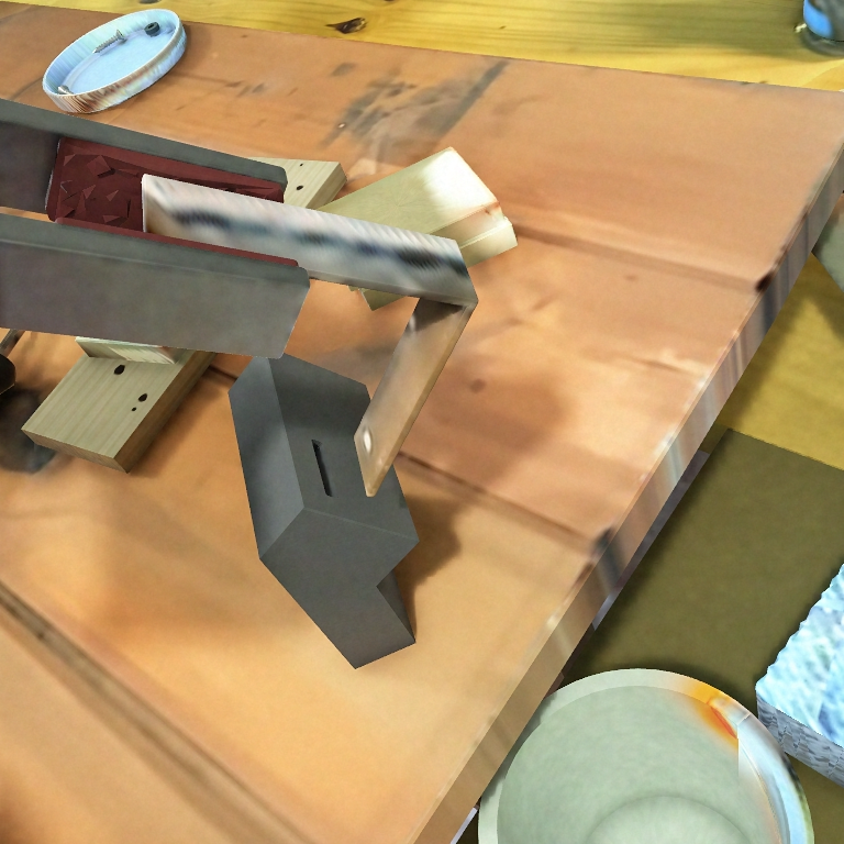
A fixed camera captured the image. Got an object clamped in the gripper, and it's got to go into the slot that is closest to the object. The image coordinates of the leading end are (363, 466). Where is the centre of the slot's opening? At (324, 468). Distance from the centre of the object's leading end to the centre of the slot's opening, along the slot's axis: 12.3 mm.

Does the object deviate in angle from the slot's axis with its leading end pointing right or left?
right
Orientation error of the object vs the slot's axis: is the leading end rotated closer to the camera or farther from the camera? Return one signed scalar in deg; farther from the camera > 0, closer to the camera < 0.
+15
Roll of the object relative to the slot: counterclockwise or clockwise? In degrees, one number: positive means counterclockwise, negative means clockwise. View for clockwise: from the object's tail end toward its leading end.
0
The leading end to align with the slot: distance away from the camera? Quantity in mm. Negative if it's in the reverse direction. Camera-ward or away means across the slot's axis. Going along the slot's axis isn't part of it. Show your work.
Leading end at (363, 466), slot at (324, 468)
Gap along the axis ≈ 12.3 mm
Pushed straight in, it lands at (335, 498)
Its miss has a component of 15.9 px closer to the camera
Scale that way ≈ 2.14 px/mm
Offset = 15.9 / 2.14 = 7.4 mm
=> +7.4
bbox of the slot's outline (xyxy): [311, 438, 338, 498]
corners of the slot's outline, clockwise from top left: (311, 438), (322, 442), (338, 498), (326, 495)
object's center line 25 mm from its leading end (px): (401, 398)
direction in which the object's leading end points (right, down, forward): [-0.39, 0.65, 0.65]
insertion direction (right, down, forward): [-0.60, 0.67, 0.44]
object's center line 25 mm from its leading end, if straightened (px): (424, 397)
